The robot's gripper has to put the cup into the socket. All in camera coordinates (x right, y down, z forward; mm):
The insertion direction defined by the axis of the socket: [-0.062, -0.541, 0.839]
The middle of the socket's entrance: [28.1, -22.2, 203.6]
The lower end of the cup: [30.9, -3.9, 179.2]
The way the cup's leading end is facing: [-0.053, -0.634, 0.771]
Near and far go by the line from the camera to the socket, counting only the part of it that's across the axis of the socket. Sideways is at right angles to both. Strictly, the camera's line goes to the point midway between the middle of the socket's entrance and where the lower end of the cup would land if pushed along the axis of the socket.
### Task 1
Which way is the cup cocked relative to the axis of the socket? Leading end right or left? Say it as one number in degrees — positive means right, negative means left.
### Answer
+3
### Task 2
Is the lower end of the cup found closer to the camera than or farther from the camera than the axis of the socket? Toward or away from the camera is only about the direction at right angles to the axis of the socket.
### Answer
Farther
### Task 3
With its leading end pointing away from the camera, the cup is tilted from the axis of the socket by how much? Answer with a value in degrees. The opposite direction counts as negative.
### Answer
-6
